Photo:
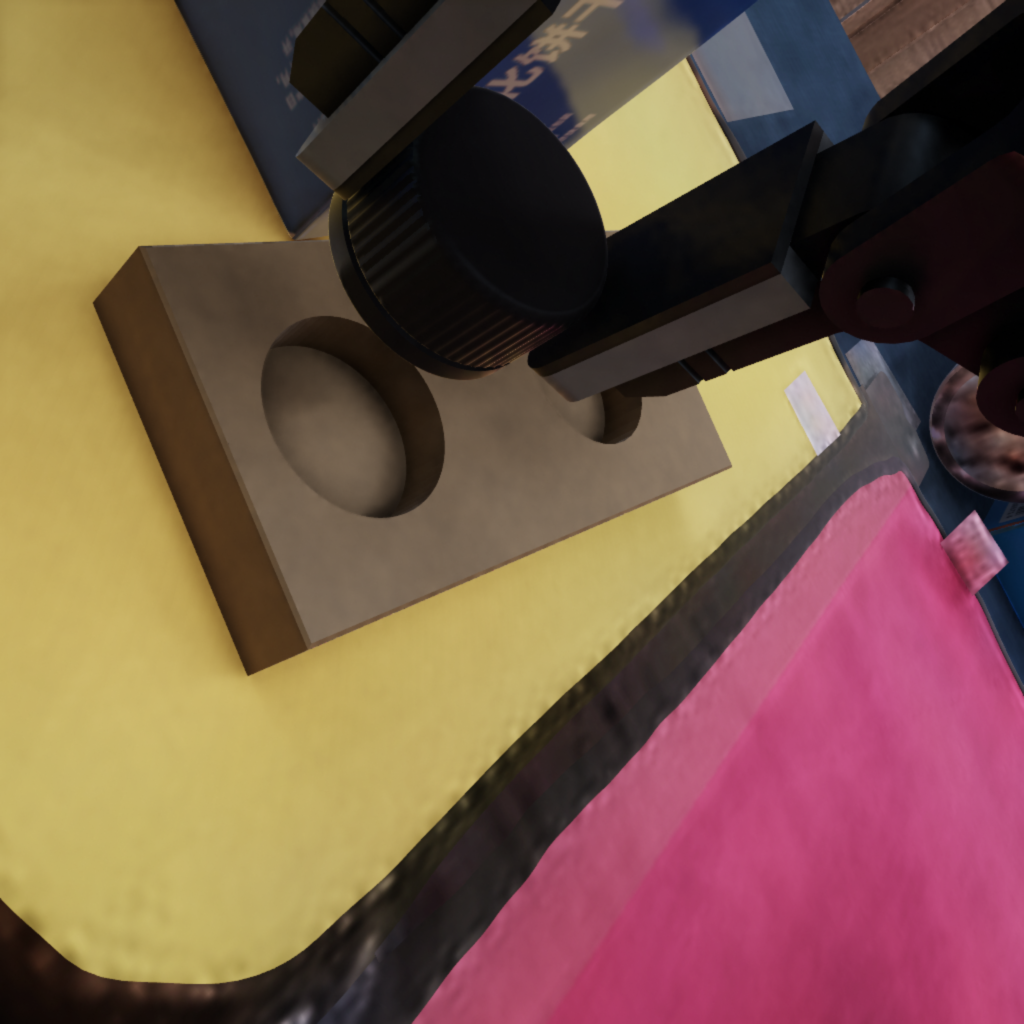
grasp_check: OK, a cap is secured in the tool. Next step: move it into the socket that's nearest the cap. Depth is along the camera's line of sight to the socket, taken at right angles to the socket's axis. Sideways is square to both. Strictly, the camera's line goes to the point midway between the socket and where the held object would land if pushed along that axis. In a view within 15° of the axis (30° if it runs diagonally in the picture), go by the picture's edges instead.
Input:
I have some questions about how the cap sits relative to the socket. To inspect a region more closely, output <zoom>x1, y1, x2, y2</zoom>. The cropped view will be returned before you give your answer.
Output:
<zoom>100, 130, 650, 680</zoom>
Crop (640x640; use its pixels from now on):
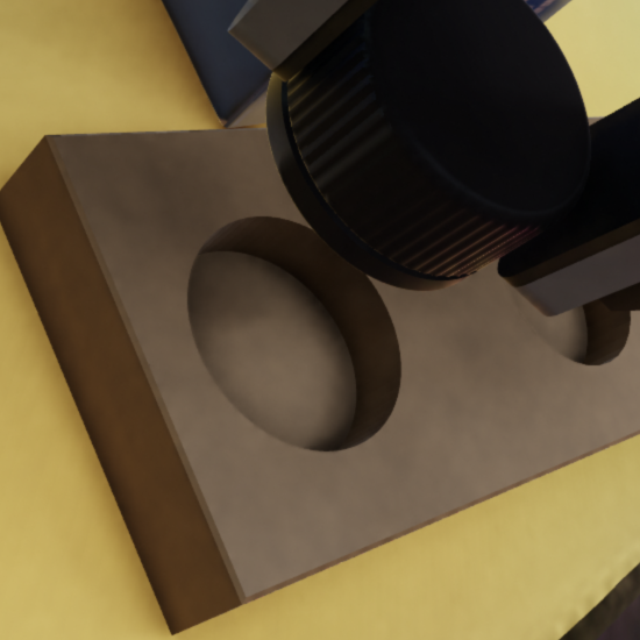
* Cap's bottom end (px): (385, 161)
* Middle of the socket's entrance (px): (301, 331)
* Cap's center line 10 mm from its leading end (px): (444, 117)
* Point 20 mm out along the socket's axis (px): (399, 263)
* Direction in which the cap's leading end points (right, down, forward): [-0.65, 0.28, 0.70]
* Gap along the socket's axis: 28.7 mm
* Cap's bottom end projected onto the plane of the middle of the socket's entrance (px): (244, 275)
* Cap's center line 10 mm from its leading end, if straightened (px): (445, 113)
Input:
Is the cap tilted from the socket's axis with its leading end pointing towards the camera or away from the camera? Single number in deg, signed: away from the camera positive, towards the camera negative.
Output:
3
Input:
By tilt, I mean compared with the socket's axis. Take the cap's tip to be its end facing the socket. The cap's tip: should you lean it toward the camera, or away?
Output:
toward
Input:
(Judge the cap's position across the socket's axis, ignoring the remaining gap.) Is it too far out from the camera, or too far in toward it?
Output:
Too far in toward the camera, 2.0 mm.
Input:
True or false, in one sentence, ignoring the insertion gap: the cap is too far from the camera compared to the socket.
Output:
False, it is not too far from the camera.
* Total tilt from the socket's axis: 3°
